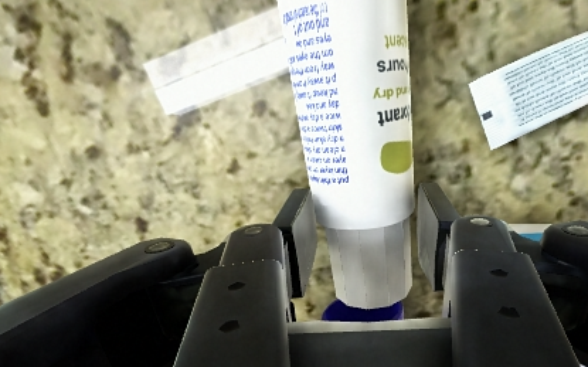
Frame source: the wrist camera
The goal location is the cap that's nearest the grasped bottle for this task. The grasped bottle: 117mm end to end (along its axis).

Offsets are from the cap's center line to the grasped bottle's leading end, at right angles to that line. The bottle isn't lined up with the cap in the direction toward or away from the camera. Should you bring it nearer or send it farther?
Farther
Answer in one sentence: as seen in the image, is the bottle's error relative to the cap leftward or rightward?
Its error is rightward.
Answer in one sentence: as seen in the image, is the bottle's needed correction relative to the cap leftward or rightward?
Its needed correction is leftward.
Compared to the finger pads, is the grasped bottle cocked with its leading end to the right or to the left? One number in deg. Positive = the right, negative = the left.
4
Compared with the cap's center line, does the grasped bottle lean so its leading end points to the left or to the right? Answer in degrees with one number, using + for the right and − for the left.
0
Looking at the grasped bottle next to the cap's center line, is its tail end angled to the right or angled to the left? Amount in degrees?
0°
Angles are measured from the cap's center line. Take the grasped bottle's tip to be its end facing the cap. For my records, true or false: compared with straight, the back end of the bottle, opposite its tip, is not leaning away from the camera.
True
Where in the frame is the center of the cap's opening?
[362, 309]
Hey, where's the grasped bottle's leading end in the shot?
[372, 285]
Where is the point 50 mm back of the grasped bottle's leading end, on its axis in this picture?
[360, 166]
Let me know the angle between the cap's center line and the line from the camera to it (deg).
62°
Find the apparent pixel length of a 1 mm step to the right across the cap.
2.2
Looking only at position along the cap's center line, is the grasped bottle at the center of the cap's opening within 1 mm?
No
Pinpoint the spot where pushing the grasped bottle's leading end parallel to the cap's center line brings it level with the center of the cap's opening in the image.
[376, 315]
